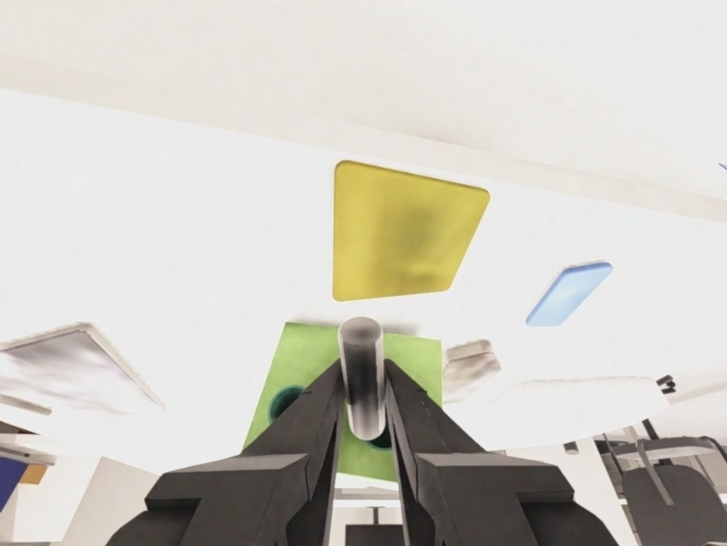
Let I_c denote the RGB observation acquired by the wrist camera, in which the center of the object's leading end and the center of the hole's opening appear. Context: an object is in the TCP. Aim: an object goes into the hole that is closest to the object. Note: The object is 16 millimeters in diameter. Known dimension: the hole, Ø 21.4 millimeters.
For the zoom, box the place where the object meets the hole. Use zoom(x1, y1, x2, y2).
zoom(260, 280, 450, 470)
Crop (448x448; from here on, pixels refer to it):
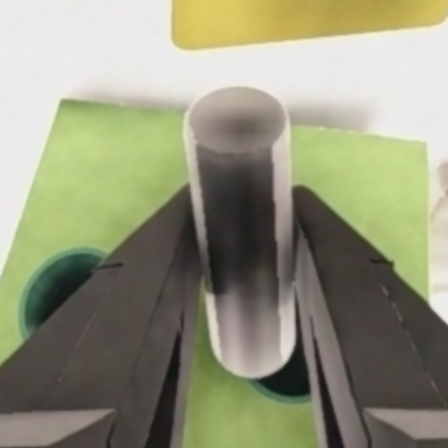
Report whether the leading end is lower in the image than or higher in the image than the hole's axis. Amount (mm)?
1.9 mm lower
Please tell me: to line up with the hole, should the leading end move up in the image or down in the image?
Up
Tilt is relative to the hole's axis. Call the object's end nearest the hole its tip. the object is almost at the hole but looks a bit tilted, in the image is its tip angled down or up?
its tip is angled down.
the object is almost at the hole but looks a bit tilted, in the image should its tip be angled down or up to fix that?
its tip should be angled up.
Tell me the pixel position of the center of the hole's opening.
(291, 336)
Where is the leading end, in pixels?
(253, 340)
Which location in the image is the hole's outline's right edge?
(344, 336)
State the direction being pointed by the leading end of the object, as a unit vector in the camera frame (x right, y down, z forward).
[0.05, 0.85, 0.53]
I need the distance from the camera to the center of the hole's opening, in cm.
16.2 cm
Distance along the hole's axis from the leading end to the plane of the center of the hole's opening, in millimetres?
Can't tell exactly from nearly end-on: about 0 to 14 mm. A look from the side would settle it.
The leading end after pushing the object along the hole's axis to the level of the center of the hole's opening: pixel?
(254, 347)
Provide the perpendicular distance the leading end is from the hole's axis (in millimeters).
7.9
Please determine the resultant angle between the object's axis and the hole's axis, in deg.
19
